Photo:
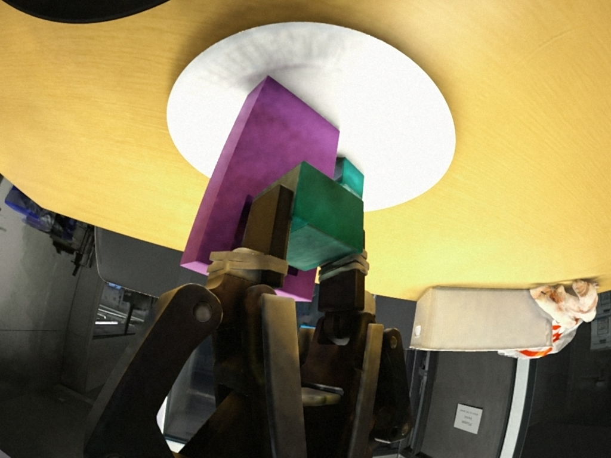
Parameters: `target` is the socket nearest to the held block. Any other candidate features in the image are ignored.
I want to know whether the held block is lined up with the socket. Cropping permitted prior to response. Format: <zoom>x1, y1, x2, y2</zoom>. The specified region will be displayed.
<zoom>210, 140, 410, 340</zoom>
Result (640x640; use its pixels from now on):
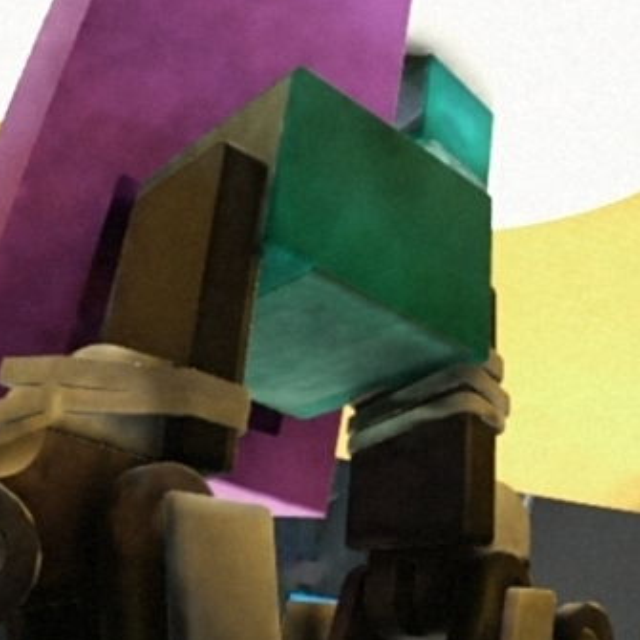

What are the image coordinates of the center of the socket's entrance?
[200, 312]

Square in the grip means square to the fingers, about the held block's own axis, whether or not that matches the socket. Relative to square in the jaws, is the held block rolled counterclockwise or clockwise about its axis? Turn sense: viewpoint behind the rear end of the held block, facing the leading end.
clockwise

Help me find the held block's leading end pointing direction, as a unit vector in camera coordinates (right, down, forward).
[-0.64, 0.30, 0.71]

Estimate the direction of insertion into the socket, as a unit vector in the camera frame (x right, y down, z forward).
[-0.66, 0.18, 0.73]

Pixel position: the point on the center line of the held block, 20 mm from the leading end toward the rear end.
[302, 264]

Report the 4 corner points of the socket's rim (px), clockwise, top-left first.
[119, 170], [312, 273], [278, 442], [62, 359]

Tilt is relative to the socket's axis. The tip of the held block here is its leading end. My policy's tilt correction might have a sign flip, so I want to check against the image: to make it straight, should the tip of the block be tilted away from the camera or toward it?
The tip should be tilted away from the camera.

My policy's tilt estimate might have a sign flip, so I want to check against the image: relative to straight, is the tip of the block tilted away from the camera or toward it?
The tip is tilted toward the camera.

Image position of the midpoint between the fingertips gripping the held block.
[325, 237]

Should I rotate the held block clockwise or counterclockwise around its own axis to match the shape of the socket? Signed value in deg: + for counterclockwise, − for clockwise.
1

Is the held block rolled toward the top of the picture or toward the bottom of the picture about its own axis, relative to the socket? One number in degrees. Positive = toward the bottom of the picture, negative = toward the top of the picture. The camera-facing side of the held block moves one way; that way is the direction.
-1

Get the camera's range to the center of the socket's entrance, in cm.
14.3 cm

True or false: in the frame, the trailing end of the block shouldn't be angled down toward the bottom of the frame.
False

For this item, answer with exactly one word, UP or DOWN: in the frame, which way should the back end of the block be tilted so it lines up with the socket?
DOWN

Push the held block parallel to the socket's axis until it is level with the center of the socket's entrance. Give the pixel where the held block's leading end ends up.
[198, 311]

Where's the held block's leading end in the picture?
[221, 305]

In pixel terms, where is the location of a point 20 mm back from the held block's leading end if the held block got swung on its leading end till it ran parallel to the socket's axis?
[305, 283]

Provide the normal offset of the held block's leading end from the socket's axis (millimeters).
0.4
